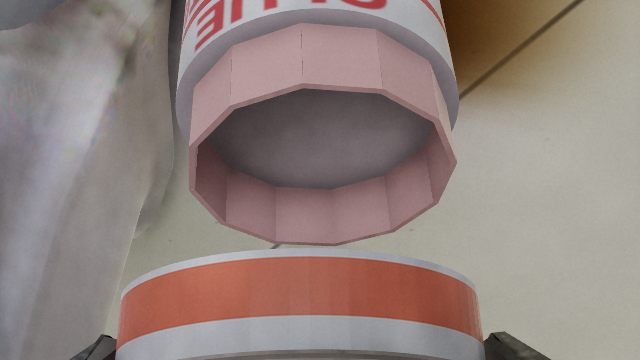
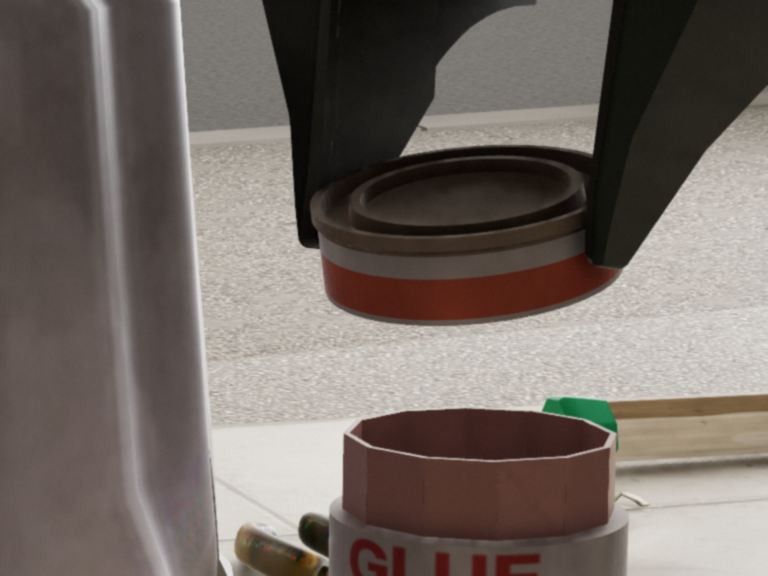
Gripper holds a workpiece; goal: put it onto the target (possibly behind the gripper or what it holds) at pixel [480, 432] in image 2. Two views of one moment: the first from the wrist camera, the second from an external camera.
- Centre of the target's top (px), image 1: (321, 177)
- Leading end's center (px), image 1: (301, 306)
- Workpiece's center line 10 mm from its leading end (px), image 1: (302, 358)
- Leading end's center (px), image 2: (473, 274)
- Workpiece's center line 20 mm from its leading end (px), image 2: (465, 189)
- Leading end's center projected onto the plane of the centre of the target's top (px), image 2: (470, 426)
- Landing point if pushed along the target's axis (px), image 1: (297, 165)

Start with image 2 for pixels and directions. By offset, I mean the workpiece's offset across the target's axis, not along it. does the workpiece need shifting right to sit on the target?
yes

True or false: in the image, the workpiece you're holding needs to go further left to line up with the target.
False

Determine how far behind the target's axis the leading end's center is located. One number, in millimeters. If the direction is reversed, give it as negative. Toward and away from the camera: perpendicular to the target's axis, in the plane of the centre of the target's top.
7

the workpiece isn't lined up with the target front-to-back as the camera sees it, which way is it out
back, away from the camera

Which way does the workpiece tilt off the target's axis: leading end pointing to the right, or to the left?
Right

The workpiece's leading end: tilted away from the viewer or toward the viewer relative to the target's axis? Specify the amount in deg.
Away, 10°
